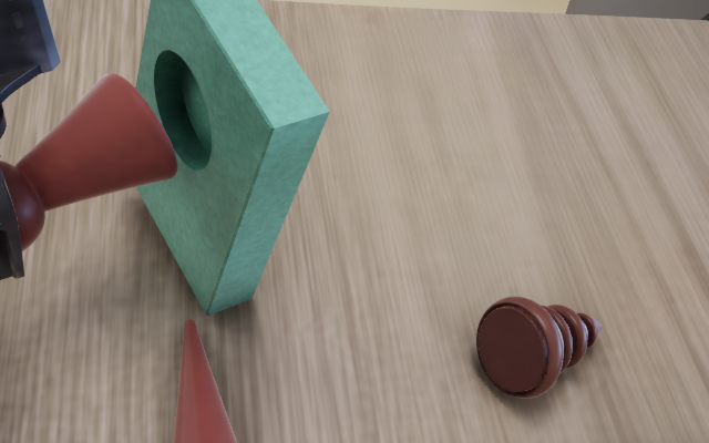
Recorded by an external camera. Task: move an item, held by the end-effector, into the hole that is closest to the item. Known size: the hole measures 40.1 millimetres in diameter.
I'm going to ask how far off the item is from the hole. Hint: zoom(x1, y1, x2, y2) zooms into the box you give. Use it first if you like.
zoom(0, 0, 350, 350)
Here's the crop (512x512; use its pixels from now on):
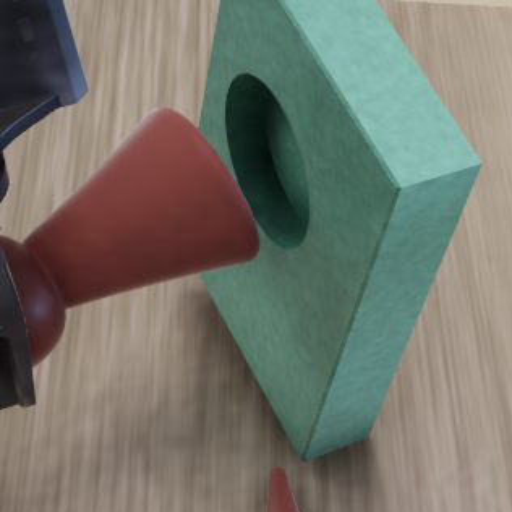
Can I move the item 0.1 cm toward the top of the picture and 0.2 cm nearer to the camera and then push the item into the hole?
No. Swing the item's back end 15 degrees toward the top of the picture and 5 degrees nearer to the camera, pivoting on its leading end. Then make that move, and push it straight in.
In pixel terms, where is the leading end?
[212, 180]
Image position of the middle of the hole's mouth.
[265, 162]
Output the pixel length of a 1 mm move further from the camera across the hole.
1.7
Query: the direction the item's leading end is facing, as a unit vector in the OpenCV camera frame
[0.76, -0.54, 0.35]
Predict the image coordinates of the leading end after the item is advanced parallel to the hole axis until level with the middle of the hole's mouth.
[262, 166]
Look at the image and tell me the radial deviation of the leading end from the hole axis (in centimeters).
0.2 cm
